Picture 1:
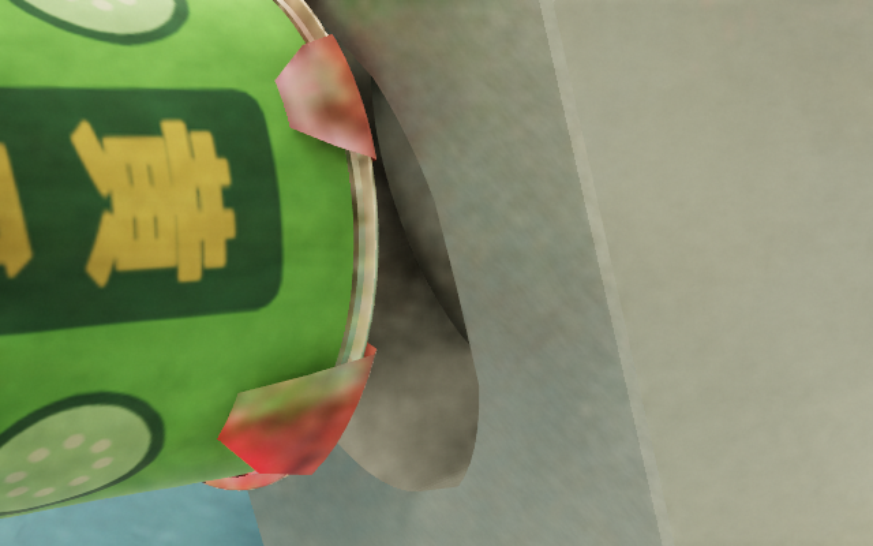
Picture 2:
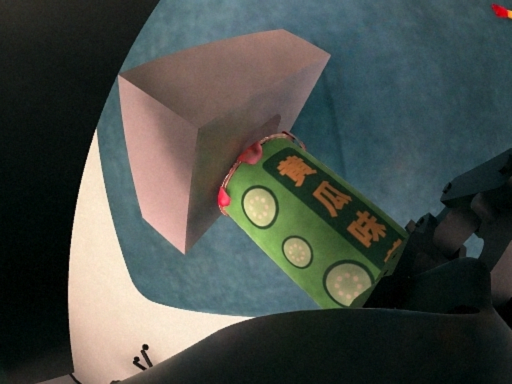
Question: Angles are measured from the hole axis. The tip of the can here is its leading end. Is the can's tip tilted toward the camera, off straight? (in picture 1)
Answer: No.

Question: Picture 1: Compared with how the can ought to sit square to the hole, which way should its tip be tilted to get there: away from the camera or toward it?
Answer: Toward it

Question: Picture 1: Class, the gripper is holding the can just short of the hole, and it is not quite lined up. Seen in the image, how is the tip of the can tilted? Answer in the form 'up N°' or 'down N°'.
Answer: down 13°

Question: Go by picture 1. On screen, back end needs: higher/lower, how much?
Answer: Lower, 13°

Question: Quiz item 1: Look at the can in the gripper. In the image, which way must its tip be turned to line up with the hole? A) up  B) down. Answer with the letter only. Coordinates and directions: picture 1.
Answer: A

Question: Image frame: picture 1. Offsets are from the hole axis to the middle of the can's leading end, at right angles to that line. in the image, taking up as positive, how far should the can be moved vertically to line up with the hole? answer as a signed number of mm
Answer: -7.6 mm
